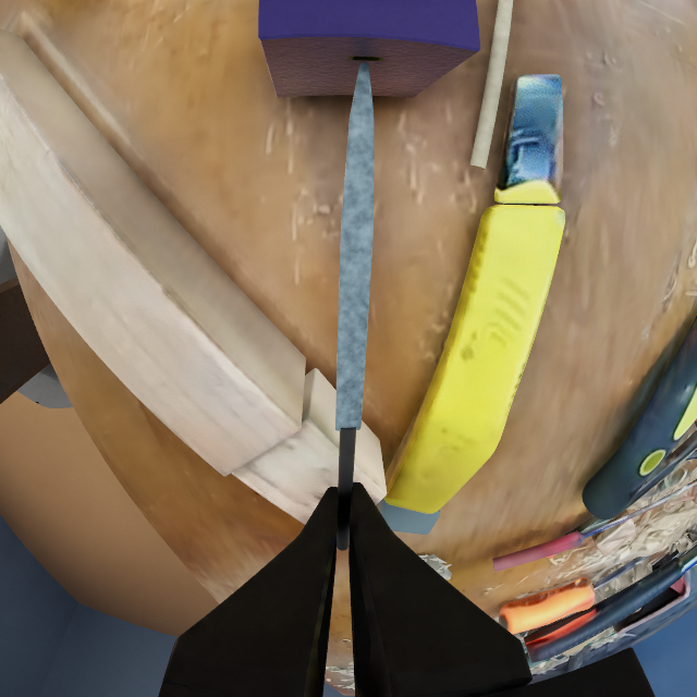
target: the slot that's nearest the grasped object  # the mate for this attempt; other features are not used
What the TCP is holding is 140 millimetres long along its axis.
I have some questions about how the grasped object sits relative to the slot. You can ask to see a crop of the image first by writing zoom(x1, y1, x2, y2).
zoom(270, 10, 470, 210)
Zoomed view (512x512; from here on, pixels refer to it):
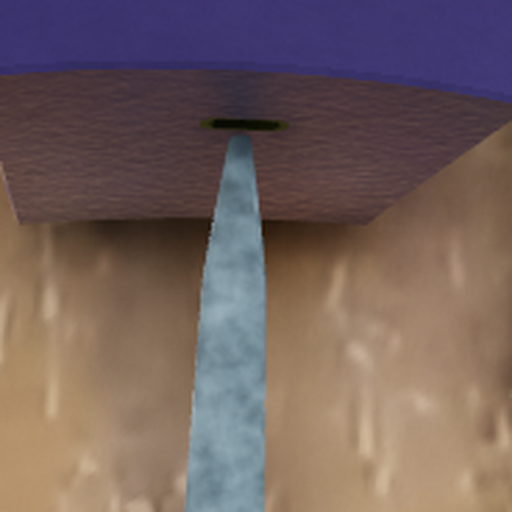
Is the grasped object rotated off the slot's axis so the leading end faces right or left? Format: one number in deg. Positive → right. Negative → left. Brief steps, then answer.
Leading end at x=240, y=138
20 mm back along its center line: x=230, y=371
If it were straight, that would be at x=246, y=372
The difference has a component of 15.8 px left
At about 12.96 px/mm, that's 15.8 / 12.96 = 1.2 mm
Its back end leans asin(1.2 / 20) = 3° that way, so its leading end points right
So: +3
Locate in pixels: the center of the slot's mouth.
x=244, y=124
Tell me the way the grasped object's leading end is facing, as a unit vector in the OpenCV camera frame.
[0.04, -0.90, -0.43]
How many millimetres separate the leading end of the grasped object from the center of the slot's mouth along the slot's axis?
1.1 mm
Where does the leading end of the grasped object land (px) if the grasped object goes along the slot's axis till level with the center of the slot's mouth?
x=239, y=126
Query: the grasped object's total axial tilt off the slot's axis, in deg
4
